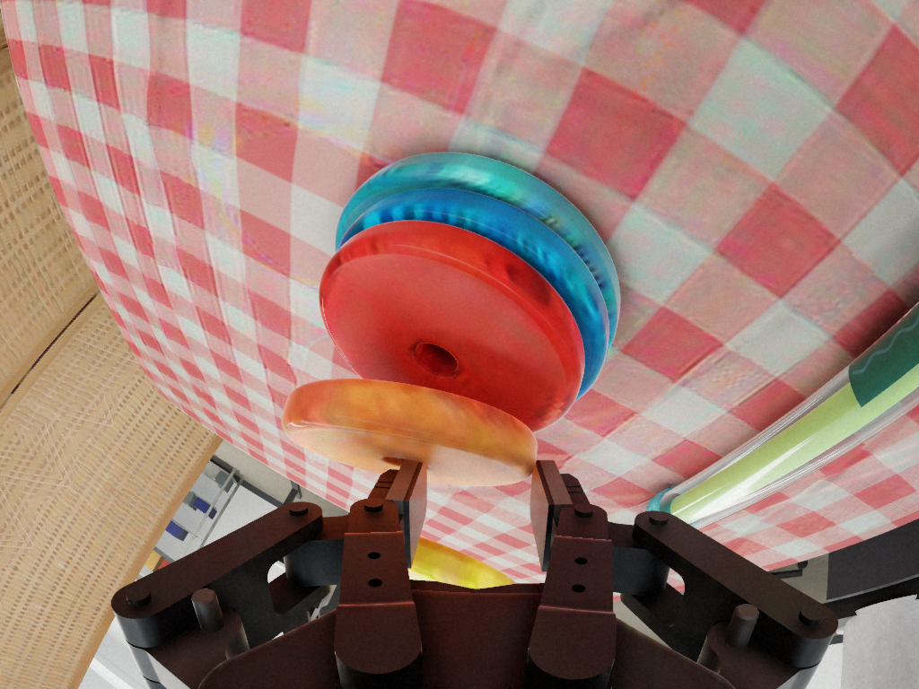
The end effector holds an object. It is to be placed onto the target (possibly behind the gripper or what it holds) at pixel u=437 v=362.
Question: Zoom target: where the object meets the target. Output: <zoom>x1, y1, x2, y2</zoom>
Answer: <zoom>170, 100, 690, 620</zoom>
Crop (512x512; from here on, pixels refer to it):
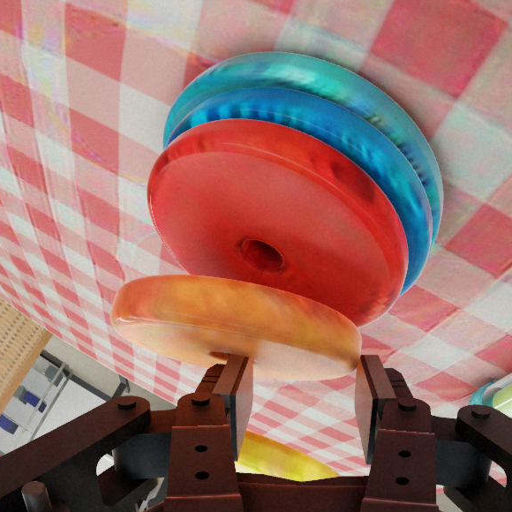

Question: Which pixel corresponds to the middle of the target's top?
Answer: (263, 258)

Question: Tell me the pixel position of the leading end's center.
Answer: (238, 317)

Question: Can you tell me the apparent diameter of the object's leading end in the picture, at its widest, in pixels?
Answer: 240

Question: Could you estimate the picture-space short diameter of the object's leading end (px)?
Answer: 63

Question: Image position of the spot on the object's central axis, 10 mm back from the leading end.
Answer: (233, 344)

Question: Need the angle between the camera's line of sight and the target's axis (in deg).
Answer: 57

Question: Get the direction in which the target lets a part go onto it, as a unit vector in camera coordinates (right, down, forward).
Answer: [0.36, -0.72, 0.59]

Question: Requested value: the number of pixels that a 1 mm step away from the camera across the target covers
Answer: 1.6

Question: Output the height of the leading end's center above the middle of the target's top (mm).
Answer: 18.2

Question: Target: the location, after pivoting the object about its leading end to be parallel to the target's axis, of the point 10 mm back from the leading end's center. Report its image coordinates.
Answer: (226, 340)

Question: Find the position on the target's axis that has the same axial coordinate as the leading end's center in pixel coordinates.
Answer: (242, 299)

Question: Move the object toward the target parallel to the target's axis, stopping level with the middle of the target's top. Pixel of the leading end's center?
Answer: (258, 278)

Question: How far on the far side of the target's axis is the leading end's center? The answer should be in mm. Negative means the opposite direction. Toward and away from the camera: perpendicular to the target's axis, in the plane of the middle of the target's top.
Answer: 13.8

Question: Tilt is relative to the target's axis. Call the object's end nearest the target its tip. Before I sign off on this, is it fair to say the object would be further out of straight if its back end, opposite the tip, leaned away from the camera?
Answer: Yes

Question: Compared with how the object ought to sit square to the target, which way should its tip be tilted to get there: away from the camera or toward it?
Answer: Away from the camera

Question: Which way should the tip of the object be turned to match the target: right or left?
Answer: Right

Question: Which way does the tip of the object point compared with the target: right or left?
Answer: Left

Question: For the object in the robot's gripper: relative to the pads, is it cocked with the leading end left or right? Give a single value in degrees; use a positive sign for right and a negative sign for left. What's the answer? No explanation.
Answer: 6
